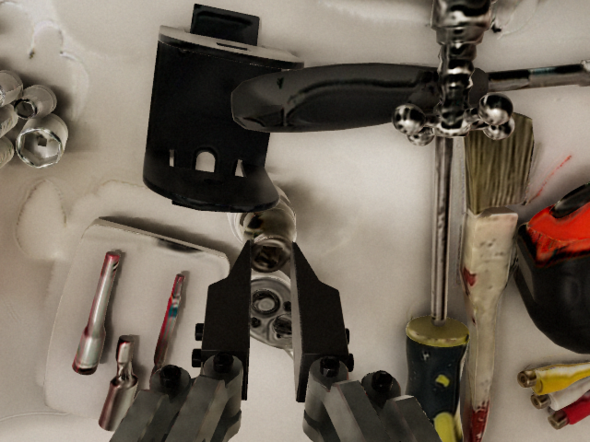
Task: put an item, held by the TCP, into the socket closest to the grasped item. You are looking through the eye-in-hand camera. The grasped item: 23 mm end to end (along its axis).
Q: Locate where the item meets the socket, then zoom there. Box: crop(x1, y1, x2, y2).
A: crop(180, 130, 330, 280)
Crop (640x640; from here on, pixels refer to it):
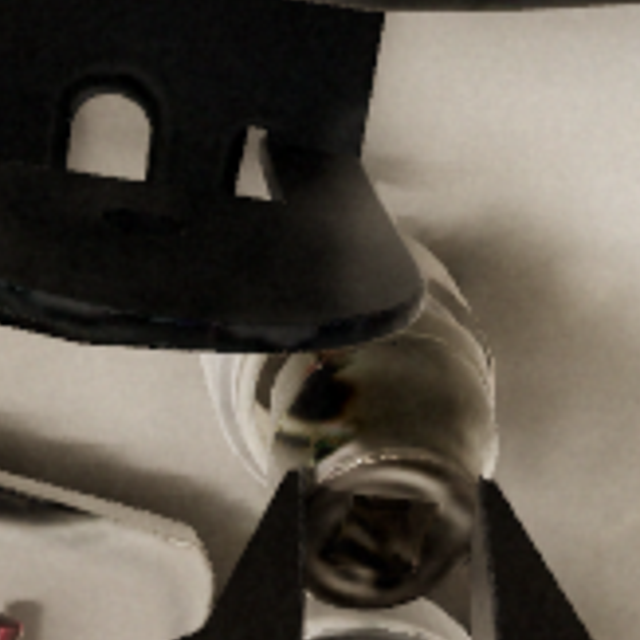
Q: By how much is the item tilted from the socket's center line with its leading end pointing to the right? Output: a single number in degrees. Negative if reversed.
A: 11
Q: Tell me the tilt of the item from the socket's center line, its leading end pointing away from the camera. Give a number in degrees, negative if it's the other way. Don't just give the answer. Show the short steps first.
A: If it were straight, the item would be seen about 23° from end-on
It's seen about 34° from end-on
Its tail end leans 34 - 23 = 11° further from the camera, so its leading end points nearer to the camera
=> -11
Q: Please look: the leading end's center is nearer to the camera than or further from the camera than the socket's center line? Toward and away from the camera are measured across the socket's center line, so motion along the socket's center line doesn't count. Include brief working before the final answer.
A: Leading end at [381, 393], socket at [364, 403]
Gap along the axis ≈ 15.3 mm
Pushed straight in, it lands at [358, 335]
Its miss has a component of 65.1 px nearer to the camera
Scale that way ≈ 9.74 px/mm
Offset = 65.1 / 9.74 = 6.7 mm
=> Nearer
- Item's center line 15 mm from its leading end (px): [382, 493]
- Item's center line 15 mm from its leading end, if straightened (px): [406, 457]
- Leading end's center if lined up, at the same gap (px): [387, 464]
